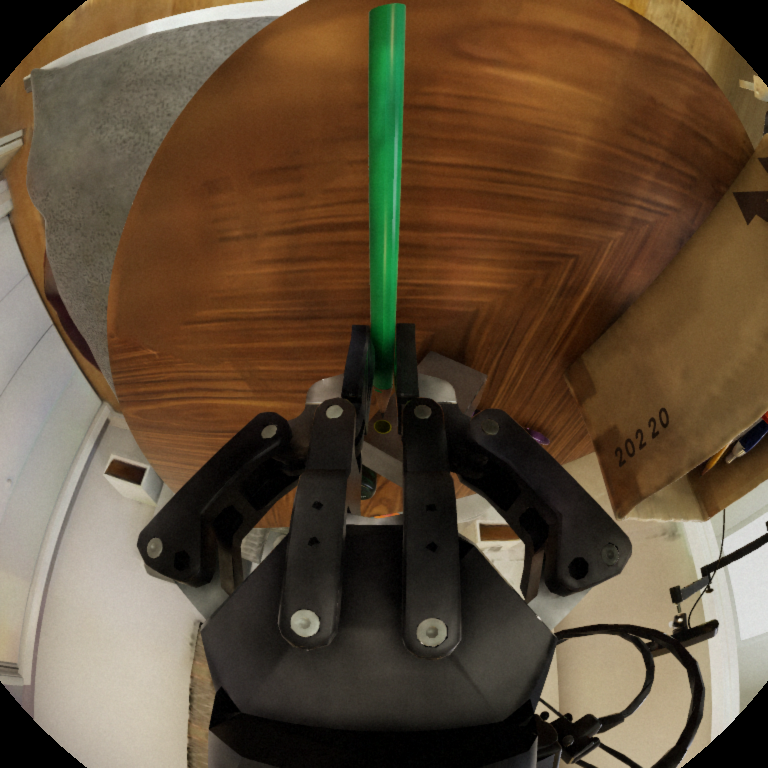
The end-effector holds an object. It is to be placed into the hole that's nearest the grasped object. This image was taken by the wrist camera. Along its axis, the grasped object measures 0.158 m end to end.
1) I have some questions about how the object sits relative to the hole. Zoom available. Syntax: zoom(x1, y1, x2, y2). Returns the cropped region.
zoom(340, 350, 440, 450)
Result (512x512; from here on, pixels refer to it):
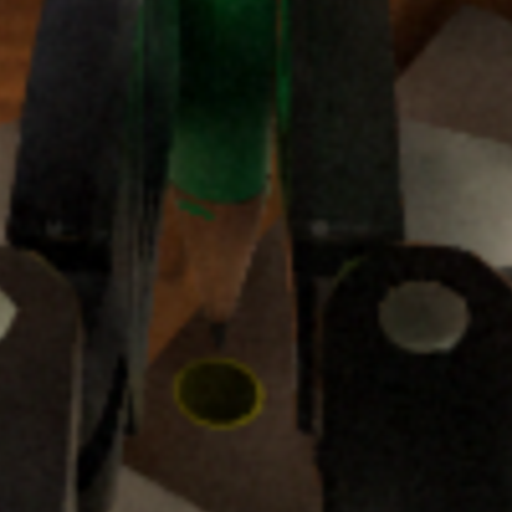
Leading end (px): [218, 348]
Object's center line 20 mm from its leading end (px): [220, 204]
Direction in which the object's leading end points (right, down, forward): [-0.01, 0.68, 0.73]
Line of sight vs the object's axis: 37°
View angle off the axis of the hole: 36°
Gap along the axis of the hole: 2.1 mm
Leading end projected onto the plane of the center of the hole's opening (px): [218, 361]
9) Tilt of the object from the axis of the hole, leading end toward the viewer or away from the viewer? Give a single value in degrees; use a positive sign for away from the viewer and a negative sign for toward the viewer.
0
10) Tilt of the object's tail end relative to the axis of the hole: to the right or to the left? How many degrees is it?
0°
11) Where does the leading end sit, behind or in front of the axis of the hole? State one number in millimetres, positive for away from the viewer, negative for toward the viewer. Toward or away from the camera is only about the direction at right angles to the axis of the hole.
3.6
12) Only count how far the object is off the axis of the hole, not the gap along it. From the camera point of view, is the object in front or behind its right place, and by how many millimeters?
Behind, 3.6 mm
